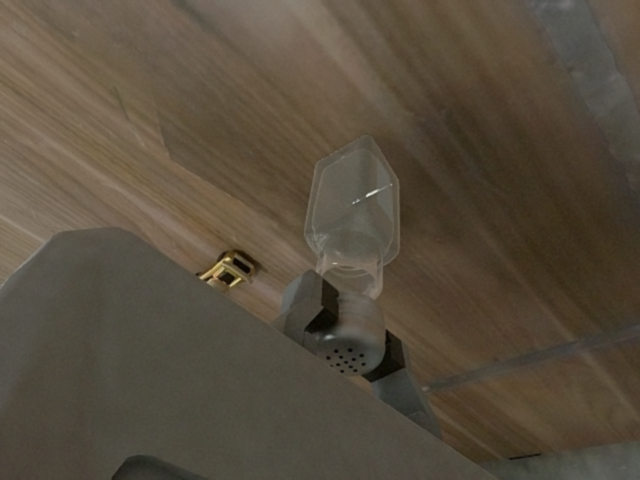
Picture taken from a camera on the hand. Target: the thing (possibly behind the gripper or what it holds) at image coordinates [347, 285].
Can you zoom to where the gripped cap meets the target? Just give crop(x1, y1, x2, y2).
crop(280, 220, 460, 400)
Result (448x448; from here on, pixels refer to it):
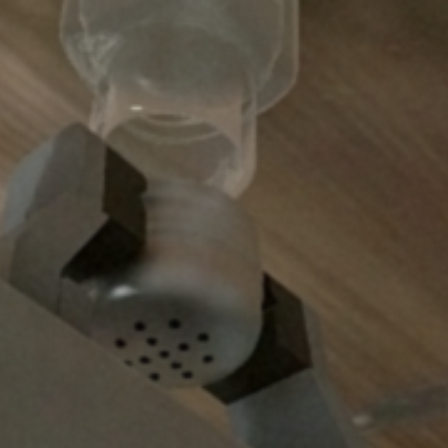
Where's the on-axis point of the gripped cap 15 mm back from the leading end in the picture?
(164, 314)
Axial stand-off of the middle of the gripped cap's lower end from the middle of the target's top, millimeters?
9.1 mm
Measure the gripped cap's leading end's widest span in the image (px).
186
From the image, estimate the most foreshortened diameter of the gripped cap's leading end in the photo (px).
125
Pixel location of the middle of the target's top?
(169, 163)
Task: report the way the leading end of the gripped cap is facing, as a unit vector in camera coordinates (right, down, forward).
[0.07, -0.60, 0.80]
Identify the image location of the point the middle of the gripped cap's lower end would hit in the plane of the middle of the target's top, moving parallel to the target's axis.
(168, 203)
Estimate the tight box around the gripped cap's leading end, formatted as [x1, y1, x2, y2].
[73, 177, 259, 303]
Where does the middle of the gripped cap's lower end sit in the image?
(165, 244)
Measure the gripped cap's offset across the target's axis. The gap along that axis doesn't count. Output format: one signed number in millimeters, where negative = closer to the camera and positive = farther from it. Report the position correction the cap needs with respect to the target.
-11.0
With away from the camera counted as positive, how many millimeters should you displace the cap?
-11.0 mm
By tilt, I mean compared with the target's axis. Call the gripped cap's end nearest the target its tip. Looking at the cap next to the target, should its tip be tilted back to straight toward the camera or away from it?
Its tip should be tilted back toward the camera.
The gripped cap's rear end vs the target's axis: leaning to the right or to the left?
Right
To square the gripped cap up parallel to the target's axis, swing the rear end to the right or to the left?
Left
